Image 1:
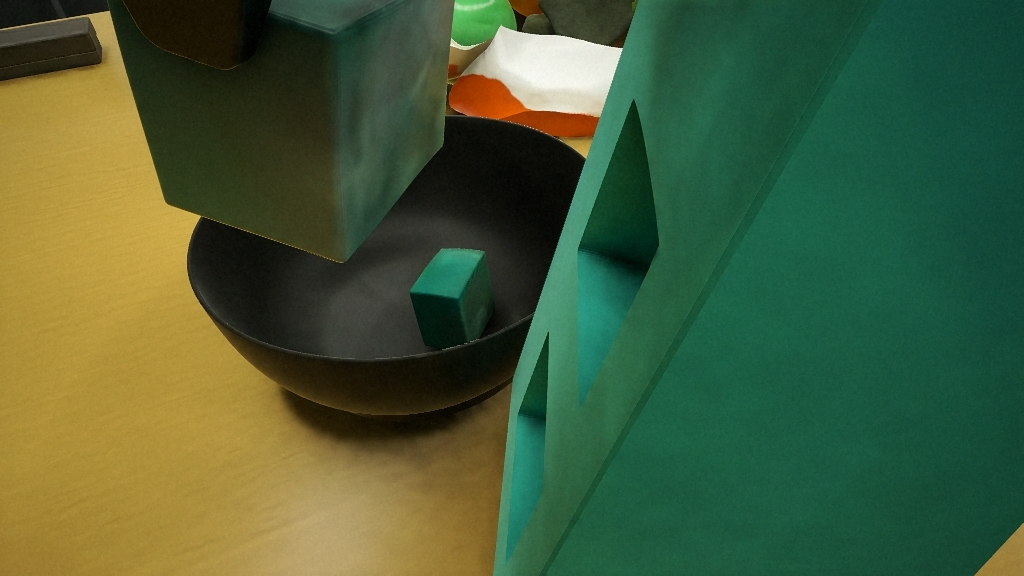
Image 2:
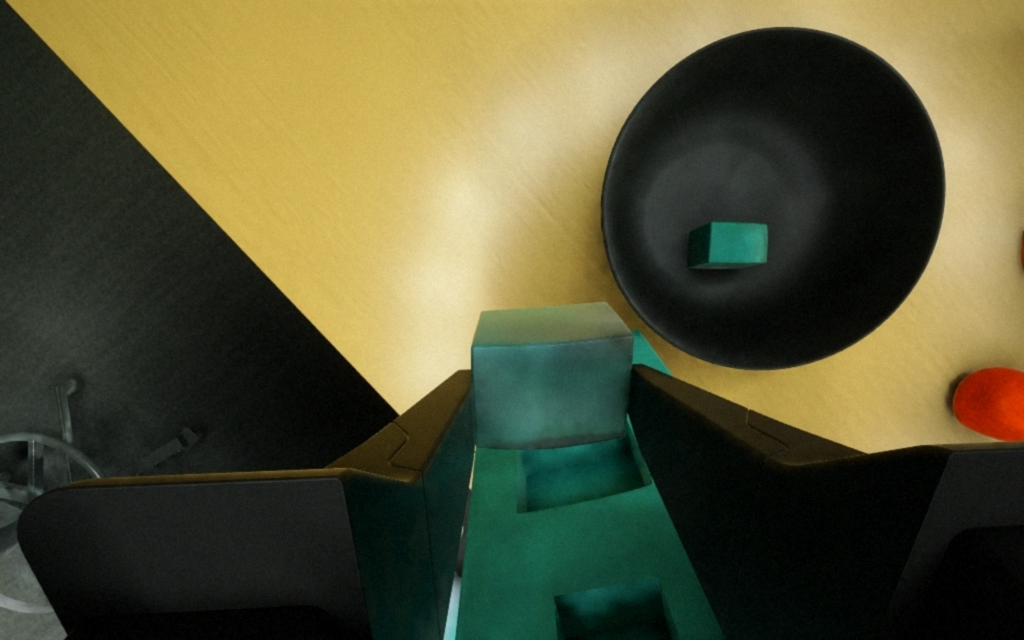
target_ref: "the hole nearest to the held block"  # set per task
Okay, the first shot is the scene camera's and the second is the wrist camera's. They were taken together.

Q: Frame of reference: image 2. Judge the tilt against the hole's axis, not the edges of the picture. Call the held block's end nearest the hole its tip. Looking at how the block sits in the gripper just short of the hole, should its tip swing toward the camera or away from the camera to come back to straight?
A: Its tip should swing 2° away from the camera.
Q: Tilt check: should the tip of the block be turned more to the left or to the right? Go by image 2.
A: right
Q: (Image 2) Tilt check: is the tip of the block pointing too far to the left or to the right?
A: left
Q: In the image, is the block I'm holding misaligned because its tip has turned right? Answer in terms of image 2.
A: No
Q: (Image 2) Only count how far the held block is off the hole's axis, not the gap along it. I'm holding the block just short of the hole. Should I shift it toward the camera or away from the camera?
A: I should shift it away from the camera.
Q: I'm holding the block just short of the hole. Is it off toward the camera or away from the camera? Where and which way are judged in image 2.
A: It's off toward the camera.
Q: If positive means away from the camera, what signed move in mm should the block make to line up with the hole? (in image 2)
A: +21 mm
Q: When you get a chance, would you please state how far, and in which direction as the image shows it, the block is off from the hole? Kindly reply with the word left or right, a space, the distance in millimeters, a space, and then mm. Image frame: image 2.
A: left 6 mm
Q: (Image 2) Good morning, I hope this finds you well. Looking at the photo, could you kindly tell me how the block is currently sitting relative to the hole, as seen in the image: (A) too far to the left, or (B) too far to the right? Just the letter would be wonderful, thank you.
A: A
